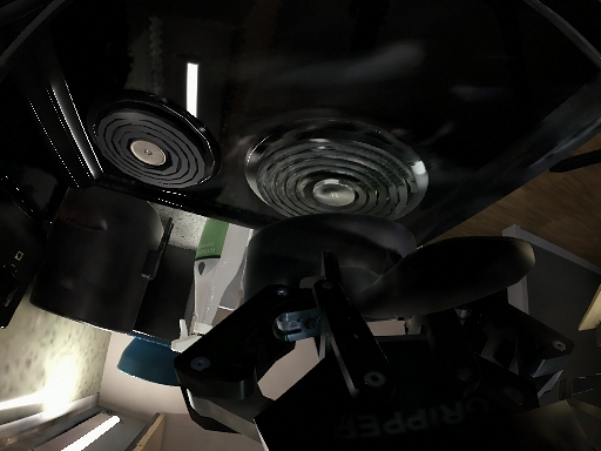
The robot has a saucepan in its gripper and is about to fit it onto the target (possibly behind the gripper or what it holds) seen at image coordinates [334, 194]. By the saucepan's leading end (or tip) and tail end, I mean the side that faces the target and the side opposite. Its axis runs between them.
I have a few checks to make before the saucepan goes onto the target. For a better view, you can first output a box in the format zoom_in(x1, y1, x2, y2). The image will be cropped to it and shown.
zoom_in(140, 10, 440, 310)
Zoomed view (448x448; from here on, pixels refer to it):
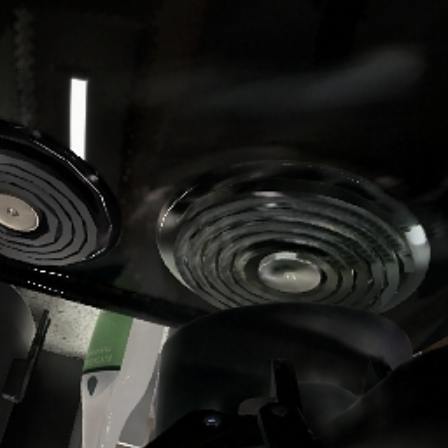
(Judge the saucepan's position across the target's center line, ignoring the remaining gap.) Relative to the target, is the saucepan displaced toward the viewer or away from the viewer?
Away from the viewer
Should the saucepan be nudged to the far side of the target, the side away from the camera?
No
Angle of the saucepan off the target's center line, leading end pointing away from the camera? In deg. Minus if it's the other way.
-4
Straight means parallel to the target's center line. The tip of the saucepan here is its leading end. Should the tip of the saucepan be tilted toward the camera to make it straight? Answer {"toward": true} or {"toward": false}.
{"toward": false}
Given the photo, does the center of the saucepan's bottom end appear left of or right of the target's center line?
Right
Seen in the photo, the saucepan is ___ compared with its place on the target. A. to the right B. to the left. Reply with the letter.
A
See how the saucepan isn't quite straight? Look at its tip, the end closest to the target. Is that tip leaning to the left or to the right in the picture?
Left
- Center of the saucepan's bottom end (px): x=286, y=346
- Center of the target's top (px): x=290, y=275
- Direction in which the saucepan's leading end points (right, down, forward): [0.01, -0.93, 0.37]
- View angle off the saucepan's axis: 72°
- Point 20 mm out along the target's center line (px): x=287, y=298
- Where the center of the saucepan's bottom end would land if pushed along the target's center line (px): x=293, y=286
